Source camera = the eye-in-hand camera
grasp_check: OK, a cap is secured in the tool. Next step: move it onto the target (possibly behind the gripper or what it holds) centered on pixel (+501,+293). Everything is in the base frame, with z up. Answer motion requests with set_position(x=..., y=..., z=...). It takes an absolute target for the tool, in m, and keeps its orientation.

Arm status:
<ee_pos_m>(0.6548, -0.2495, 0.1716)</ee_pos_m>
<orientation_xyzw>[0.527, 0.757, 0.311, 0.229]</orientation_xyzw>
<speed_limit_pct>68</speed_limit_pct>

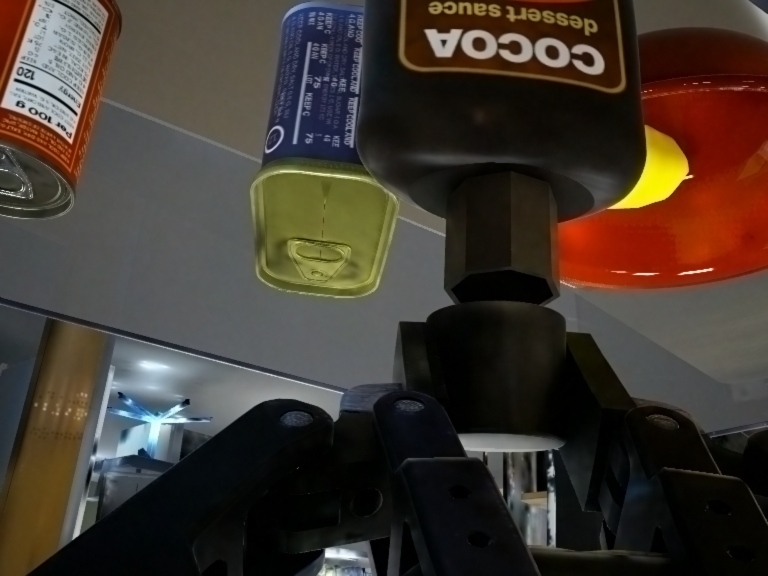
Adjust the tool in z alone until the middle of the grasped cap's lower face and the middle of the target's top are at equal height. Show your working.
Now at (0.6548, -0.2495, 0.1716)
Move by (0.0000, 0.0000, -0.0056)
x: 0.6548 + 0.0000 = 0.6548
y: -0.2495 + 0.0000 = -0.2495
z: 0.1716 - 0.0056 = 0.1660
Answer: set_position(x=0.6548, y=-0.2495, z=0.1660)
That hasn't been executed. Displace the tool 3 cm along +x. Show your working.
Now at (0.6548, -0.2495, 0.1716)
Move by (0.0300, 0.0000, 0.0000)
x: 0.6548 + 0.0300 = 0.6848
y: -0.2495 + 0.0000 = -0.2495
z: 0.1716 + 0.0000 = 0.1716
Answer: set_position(x=0.6848, y=-0.2495, z=0.1716)
